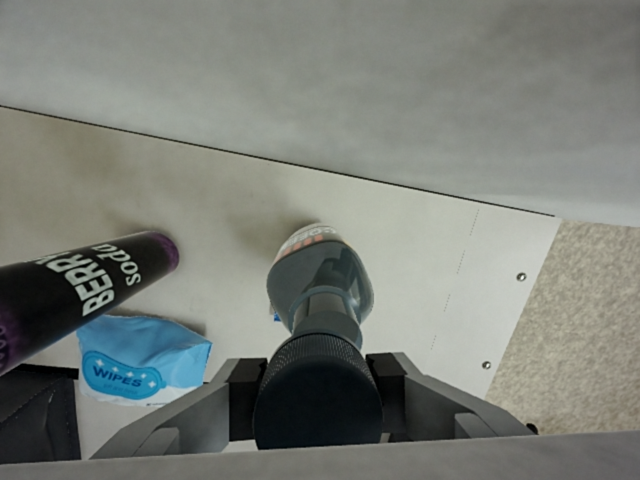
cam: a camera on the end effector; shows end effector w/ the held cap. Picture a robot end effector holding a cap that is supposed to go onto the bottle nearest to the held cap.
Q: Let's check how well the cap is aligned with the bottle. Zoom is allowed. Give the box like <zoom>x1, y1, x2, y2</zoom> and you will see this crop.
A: <zoom>190, 260, 400, 470</zoom>
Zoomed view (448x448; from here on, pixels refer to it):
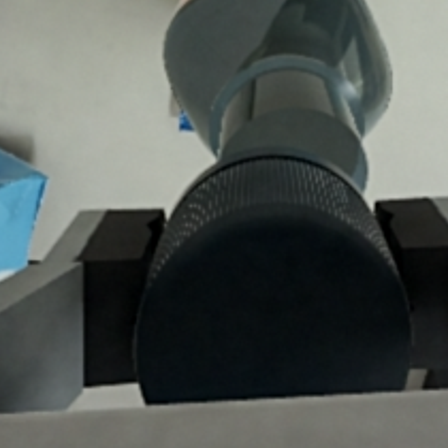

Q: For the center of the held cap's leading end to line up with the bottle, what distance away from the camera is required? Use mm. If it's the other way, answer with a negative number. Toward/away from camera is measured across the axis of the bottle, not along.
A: -1.9

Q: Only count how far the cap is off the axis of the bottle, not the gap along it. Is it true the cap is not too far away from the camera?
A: No

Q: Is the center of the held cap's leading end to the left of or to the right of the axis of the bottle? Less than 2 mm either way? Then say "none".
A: left

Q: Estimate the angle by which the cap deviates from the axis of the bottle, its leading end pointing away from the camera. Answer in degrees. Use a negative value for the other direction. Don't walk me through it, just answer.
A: +14

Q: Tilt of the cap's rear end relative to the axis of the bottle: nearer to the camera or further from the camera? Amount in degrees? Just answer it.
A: nearer, 14°

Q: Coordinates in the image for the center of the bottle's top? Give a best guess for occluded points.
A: [293, 176]

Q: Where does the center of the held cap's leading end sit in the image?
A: [271, 257]

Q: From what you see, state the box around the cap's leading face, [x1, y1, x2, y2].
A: [158, 146, 381, 370]

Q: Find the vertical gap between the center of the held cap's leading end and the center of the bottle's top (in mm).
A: 17.1 mm

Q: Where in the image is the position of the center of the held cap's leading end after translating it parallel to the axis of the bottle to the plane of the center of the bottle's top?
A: [268, 186]

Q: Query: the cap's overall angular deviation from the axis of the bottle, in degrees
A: 14°
